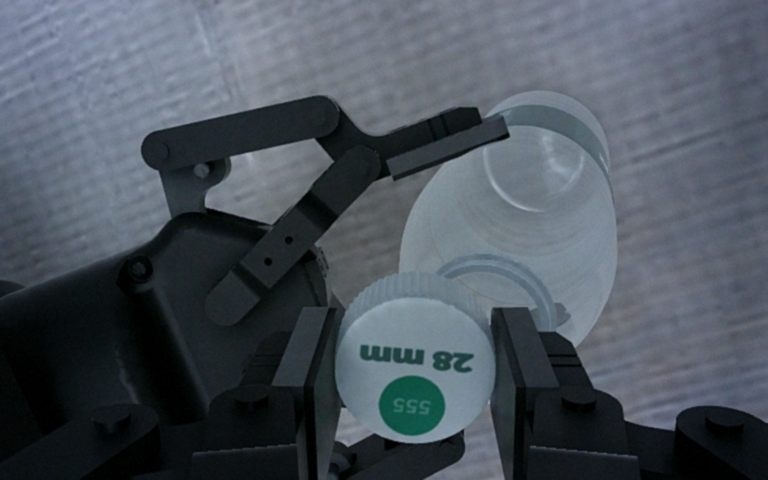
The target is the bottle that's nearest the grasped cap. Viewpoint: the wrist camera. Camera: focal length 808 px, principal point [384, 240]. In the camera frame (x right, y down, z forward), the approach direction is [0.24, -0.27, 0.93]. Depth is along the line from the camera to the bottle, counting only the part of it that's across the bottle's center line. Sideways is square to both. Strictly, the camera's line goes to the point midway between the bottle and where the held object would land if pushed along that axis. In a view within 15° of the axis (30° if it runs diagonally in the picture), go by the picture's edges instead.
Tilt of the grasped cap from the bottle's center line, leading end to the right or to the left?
left
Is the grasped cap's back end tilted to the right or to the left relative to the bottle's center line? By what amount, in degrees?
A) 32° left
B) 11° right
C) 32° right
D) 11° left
B
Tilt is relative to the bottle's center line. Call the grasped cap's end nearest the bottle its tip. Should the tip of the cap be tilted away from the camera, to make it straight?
No
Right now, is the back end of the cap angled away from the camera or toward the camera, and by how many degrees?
Toward the camera, 5 degrees
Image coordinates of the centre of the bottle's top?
[476, 348]
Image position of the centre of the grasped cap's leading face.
[415, 343]
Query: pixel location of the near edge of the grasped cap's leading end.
[442, 274]
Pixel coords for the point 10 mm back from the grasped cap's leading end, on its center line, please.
[415, 364]
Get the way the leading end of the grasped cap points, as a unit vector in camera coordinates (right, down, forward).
[0.03, -0.26, 0.96]
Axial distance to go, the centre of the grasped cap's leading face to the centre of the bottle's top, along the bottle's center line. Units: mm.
11.3 mm
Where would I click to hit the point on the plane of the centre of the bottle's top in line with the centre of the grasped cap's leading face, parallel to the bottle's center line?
[426, 323]
